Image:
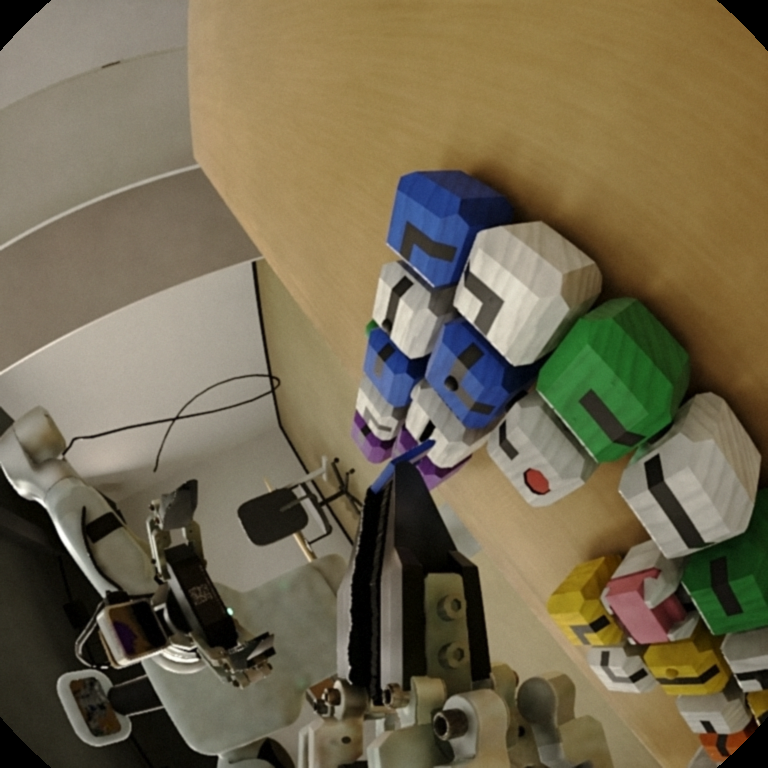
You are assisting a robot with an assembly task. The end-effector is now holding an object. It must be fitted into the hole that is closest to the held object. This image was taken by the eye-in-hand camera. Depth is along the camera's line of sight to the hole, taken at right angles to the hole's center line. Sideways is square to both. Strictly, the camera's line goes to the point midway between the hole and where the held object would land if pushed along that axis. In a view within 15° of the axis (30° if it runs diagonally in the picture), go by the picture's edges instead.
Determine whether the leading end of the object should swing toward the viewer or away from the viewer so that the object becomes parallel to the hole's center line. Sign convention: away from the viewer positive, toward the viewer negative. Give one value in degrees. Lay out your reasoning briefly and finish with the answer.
If it were straight, the object would be seen about 63° from end-on
It's seen about 44° from end-on
Its tail end leans 63 - 44 = 19° toward the viewer, so its leading end points away from the viewer
Answer: -19
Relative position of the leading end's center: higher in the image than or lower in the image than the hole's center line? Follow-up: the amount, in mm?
5.7 mm lower
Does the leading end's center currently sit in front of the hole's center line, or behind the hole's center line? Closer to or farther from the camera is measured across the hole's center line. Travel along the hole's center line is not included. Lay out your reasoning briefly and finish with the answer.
Leading end at (425, 452), hole at (425, 433)
Gap along the axis ≈ 6.5 mm
Pushed straight in, it lands at (439, 443)
Its miss has a component of 7.0 px toward the viewer
Scale that way ≈ 1.33 px/mm
Offset = 7.0 / 1.33 = 5.3 mm
Answer: In front
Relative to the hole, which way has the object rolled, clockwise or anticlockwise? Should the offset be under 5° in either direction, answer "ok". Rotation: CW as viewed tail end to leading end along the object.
ok
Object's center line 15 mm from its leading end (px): (397, 469)
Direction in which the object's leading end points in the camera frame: [0.68, -0.23, 0.70]
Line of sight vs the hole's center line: 62°
